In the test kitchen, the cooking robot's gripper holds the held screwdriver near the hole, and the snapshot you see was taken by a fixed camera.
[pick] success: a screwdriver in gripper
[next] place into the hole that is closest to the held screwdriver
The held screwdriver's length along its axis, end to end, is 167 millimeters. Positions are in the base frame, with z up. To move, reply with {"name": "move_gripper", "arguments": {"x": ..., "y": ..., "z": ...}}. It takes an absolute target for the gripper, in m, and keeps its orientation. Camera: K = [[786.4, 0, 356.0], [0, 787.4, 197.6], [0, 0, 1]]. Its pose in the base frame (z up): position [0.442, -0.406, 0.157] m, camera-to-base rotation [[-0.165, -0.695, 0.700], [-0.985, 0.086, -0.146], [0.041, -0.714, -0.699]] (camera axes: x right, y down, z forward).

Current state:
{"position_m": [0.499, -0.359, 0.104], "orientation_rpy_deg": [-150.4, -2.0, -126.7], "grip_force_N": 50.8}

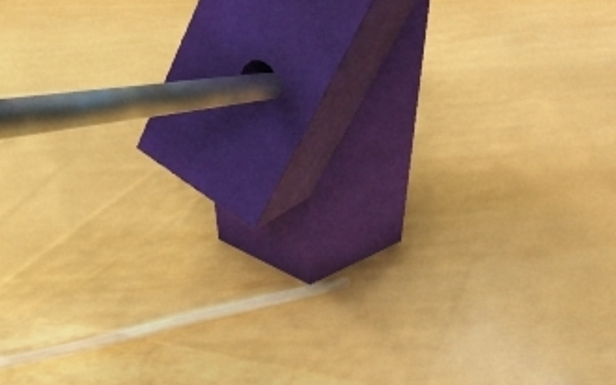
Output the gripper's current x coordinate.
0.499 m
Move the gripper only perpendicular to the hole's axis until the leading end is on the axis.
{"name": "move_gripper", "arguments": {"x": 0.501, "y": -0.356, "z": 0.104}}
